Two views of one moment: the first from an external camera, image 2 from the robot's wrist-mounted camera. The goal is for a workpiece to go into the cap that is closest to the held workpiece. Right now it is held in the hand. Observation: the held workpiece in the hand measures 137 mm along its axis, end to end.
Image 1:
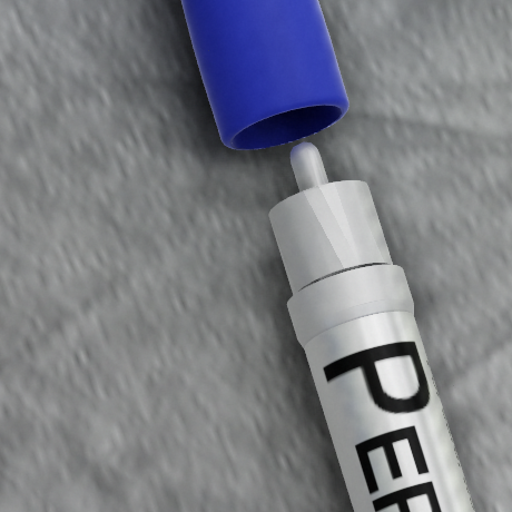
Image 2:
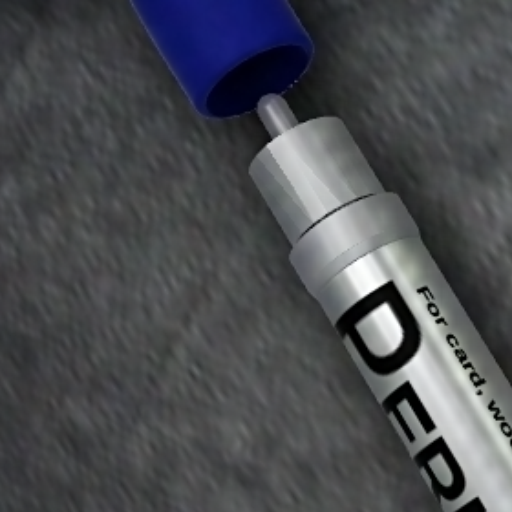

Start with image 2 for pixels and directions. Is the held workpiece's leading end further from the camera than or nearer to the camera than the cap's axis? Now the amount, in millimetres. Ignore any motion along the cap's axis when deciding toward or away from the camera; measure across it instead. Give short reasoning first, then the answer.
Image 2: leading end at x=265, y=96, cap at x=257, y=81
Image 1: leading end at x=300, y=143, cap at x=286, y=127
Let g be the gap along the axis, d the offset away from image 2's camera, and s the offset to the right in image 2
s ≈ -0.2 mm
In image 2 it looks 2.0 mm out along the axis: 0.92 g + 0.39 d = 2.0
In image 1 it looks 1.1 mm across the axis (right is positive): -0.74 d + 0.67 s = 1.1
Solving: g = 2.9 mm, d = -1.7 mm
Answer: Nearer, 1.7 mm

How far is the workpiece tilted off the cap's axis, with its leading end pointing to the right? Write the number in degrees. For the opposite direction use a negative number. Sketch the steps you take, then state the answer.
Leading end at x=265, y=96
50 mm back along its center line: x=477, y=448
If it were straight, that would be at x=481, y=446
The difference has a component of 4.4 px to the left
At about 8.68 px/mm, that's 4.4 / 8.68 = 0.5 mm
Its tail end leans asin(0.5 / 50) = 1° that way, so its leading end points to the right
Answer: 1

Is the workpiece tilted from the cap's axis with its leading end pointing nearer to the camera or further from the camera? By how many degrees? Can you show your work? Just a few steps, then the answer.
If it were straight, the workpiece would be seen about 68° from end-on
It's seen about 67° from end-on
Its tail end leans 68 - 67 = 1° nearer to the camera, so its leading end points further from the camera
Answer: Further, 1°
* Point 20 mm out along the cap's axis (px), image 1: x=331, y=276
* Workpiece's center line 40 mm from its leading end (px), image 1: x=393, y=443
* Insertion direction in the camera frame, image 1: [-0.28, -0.93, 0.23]
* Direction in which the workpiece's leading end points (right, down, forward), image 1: [-0.29, -0.92, 0.25]
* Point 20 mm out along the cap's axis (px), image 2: x=340, y=215
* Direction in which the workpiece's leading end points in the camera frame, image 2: [-0.52, -0.84, 0.16]
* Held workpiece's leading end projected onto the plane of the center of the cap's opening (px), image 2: x=253, y=77
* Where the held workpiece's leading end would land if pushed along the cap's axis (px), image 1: x=294, y=122
